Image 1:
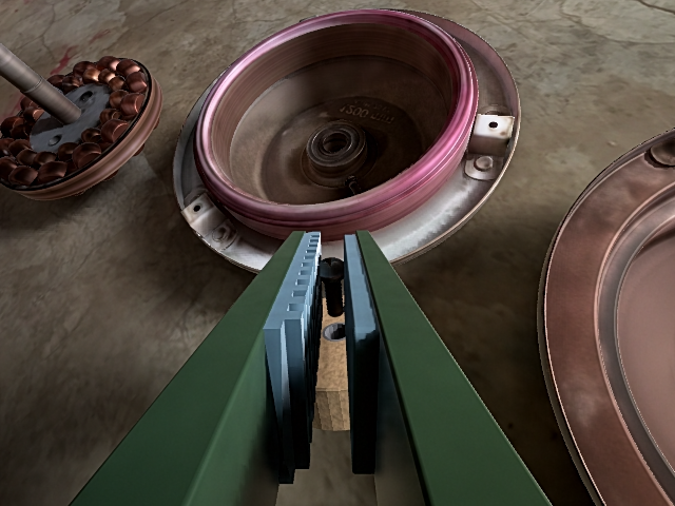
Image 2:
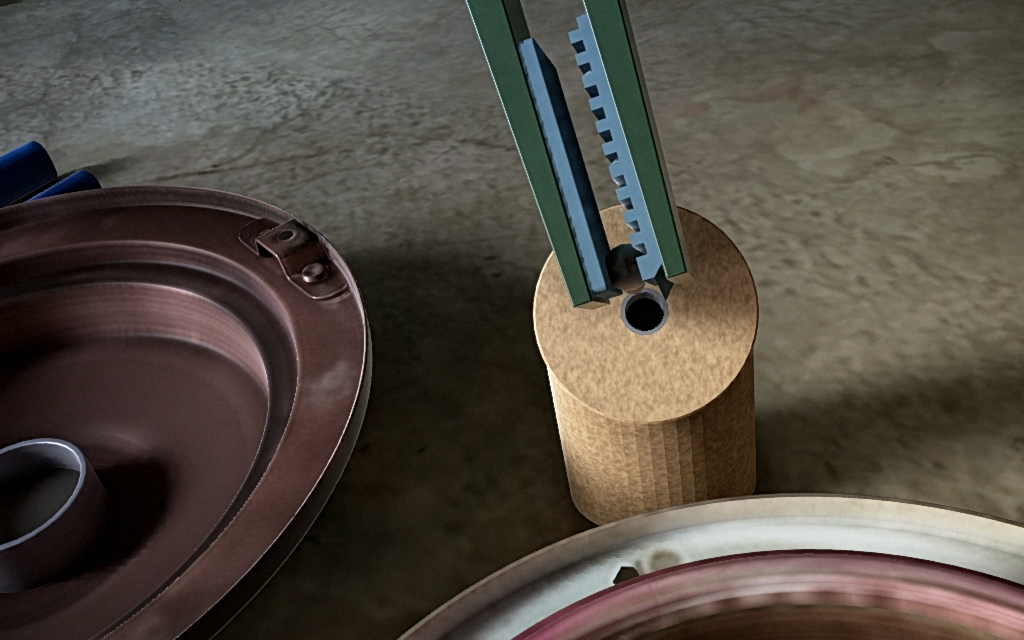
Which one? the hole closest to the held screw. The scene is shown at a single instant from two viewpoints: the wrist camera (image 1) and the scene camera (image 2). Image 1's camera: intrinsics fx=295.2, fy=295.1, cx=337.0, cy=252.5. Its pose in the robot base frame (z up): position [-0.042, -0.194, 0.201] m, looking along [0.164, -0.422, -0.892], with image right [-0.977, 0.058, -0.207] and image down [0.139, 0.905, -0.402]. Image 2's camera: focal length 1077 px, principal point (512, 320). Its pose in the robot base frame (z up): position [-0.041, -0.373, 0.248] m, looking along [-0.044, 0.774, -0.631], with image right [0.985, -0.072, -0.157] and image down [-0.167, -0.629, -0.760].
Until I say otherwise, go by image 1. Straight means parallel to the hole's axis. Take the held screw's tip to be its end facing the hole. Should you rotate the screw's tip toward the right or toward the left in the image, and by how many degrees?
Toward the right, 2°
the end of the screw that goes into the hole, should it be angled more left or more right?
right
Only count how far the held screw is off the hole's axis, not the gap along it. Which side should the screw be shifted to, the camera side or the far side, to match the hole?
The far side, 5 mm.
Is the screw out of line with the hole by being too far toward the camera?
Yes
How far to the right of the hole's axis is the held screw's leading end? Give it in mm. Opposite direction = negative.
0
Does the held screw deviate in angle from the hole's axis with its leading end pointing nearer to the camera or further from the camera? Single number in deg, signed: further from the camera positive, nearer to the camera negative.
+5
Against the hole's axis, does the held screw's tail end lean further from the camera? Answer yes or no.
No
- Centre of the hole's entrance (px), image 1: (337, 331)
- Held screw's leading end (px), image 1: (335, 312)
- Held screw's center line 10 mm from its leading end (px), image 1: (332, 281)
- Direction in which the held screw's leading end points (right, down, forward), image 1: [0.09, 0.90, 0.44]
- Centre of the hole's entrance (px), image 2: (644, 311)
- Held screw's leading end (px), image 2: (633, 282)
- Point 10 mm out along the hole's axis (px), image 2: (643, 305)
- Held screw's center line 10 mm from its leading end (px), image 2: (629, 271)
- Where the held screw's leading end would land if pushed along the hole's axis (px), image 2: (634, 289)
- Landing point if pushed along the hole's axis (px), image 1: (339, 341)
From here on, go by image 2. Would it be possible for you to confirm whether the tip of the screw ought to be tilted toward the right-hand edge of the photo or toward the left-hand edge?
It ought to be tilted toward the left-hand edge.
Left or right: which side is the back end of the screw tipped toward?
Left
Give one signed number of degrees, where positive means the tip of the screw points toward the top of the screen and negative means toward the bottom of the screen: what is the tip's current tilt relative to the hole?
-4
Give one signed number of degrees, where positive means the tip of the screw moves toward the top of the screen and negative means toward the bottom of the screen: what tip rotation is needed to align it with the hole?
4
